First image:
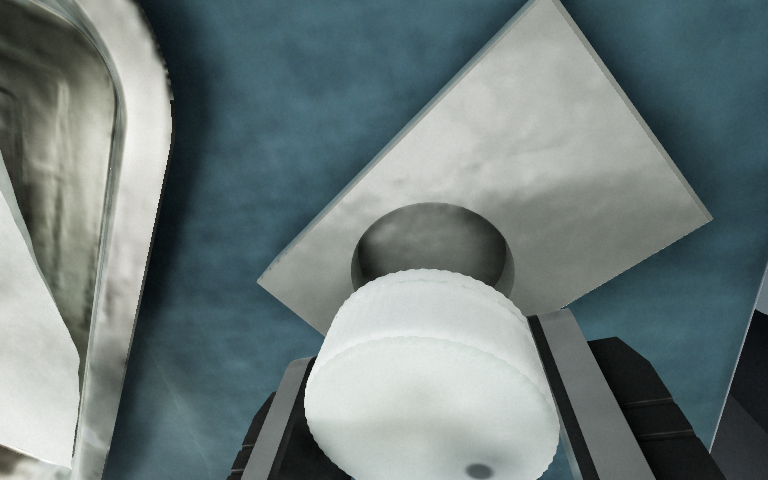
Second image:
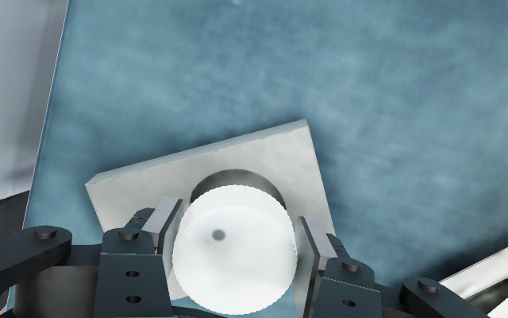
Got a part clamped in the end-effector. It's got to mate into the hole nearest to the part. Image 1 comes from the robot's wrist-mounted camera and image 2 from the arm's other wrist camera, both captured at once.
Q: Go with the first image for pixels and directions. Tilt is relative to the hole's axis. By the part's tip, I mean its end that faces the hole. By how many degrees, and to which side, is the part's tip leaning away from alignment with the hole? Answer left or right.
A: 3 degrees, right

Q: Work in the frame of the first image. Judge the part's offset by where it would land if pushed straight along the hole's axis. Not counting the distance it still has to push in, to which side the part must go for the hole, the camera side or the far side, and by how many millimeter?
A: To the camera side, 3 mm.
